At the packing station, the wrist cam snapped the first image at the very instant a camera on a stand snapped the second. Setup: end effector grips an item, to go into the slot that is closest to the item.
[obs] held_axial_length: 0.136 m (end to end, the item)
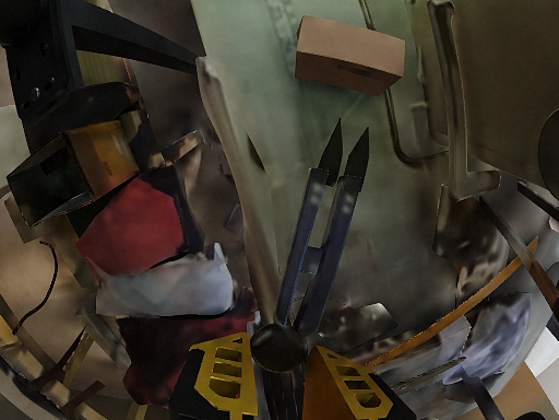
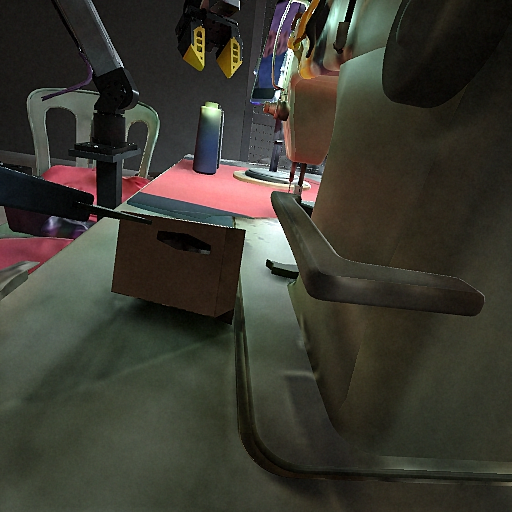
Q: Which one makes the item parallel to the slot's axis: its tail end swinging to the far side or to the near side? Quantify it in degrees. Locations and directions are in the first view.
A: far side, 6°
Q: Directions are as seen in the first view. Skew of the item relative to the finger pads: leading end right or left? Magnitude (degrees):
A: left, 1°
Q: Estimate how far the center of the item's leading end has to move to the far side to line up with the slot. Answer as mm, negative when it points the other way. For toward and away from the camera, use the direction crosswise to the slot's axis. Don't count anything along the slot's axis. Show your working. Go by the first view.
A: The first view: leading end at [354, 122], slot at [361, 72]
The second view: leading end at [136, 220], slot at [183, 241]
Let g be the gap along the axis, d the offset away from the first view's camera, and s the offset to the right in the first view
s ≈ -0.4 mm
In the first view it looks 24.6 mm out along the axis: 0.91 g + 0.42 d = 24.6
In the second view it looks -7.2 mm across the axis (down is positive): 1.0 d - 0.08 s = -7.2
Solving: g = 30.4 mm, d = -7.2 mm
=> 7.2
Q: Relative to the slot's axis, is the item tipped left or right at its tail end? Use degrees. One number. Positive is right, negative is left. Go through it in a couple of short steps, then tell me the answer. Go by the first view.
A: Leading end at [354, 122]
50 mm back along its center line: [329, 222]
If it were straight, that would be at [335, 222]
The difference has a component of 6.2 px left
At about 2.08 px/mm, that's 6.2 / 2.08 = 3.0 mm
Its tail end leans asin(3.0 / 50) = 3° that way, so its leading end points right
=> -3
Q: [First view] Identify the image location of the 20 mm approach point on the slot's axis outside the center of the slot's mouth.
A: [357, 106]
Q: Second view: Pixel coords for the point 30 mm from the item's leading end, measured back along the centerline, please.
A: [56, 201]
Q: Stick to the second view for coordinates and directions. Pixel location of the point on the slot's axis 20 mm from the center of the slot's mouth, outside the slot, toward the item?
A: [155, 241]
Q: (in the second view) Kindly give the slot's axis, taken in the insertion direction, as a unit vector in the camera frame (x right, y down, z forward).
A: [0.31, -0.03, 0.95]
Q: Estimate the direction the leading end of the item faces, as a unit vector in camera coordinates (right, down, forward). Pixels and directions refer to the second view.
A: [0.37, 0.07, 0.93]
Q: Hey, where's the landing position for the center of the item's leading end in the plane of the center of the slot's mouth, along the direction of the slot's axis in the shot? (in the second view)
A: [181, 225]
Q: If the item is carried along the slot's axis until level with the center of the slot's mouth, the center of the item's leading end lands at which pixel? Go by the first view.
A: [361, 66]
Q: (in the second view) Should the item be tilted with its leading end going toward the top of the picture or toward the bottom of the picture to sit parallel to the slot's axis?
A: up
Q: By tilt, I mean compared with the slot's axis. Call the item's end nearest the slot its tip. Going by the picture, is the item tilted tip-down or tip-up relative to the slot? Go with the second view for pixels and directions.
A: tip-down
